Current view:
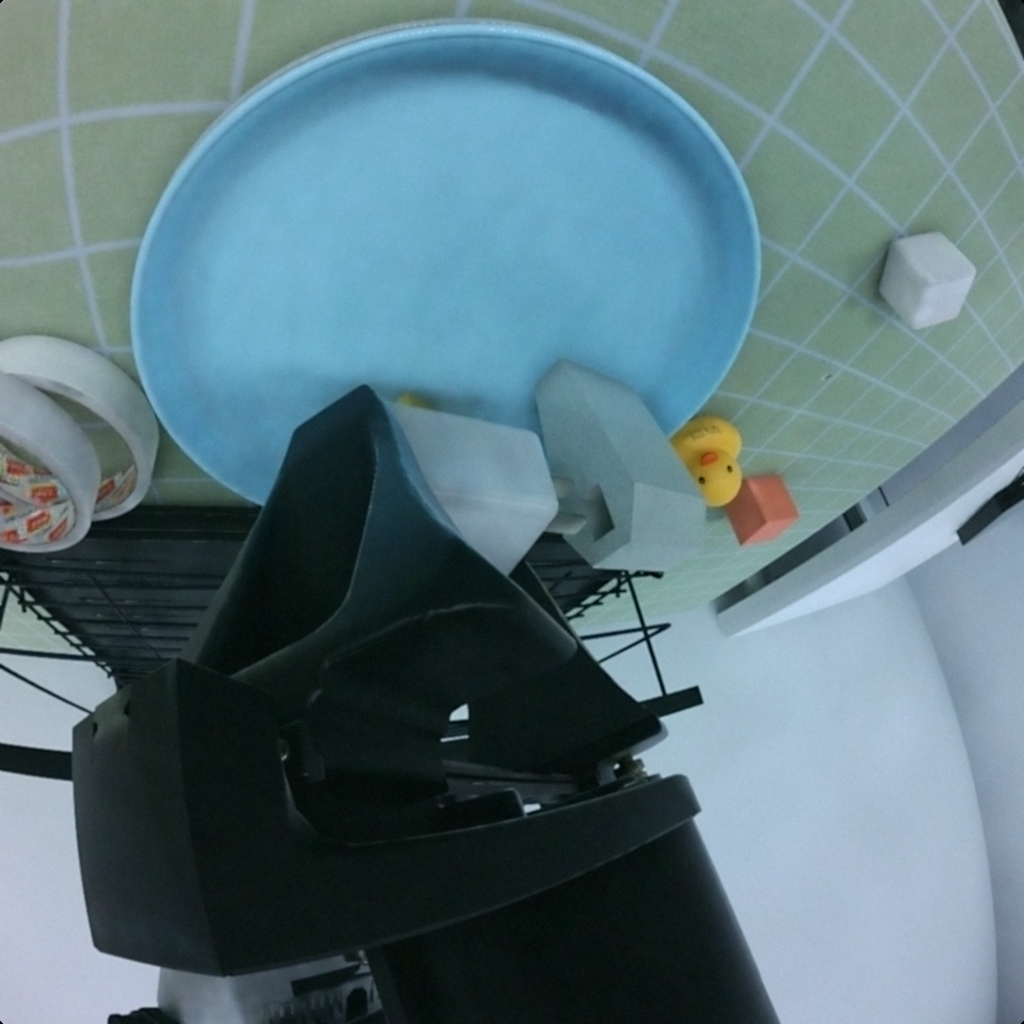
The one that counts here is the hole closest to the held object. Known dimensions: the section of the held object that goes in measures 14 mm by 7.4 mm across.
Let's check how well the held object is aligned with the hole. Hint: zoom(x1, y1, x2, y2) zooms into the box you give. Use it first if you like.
zoom(380, 380, 660, 660)
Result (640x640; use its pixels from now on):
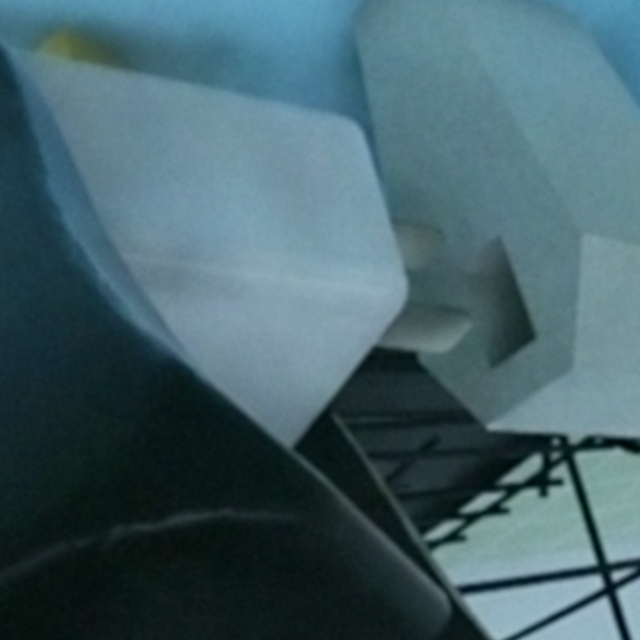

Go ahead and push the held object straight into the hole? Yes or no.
No. Tilt the held object's tail end 10° to the near side, pivoting on its leading end. Turn it 6° clockwise, as seen from its tail end. Shift the held object 0.001 m toward the bottom of the picture and 0.001 m to the near side. Then guide it straight in.
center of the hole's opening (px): (496, 302)
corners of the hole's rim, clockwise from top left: (457, 268), (500, 233), (537, 338), (491, 371)
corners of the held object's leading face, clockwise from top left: (448, 227), (479, 318), (448, 354), (420, 264)
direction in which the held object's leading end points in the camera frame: [0.89, 0.13, 0.43]
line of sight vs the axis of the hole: 45°
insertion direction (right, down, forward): [0.81, 0.11, 0.58]
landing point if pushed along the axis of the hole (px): (493, 297)
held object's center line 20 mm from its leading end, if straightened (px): (316, 268)
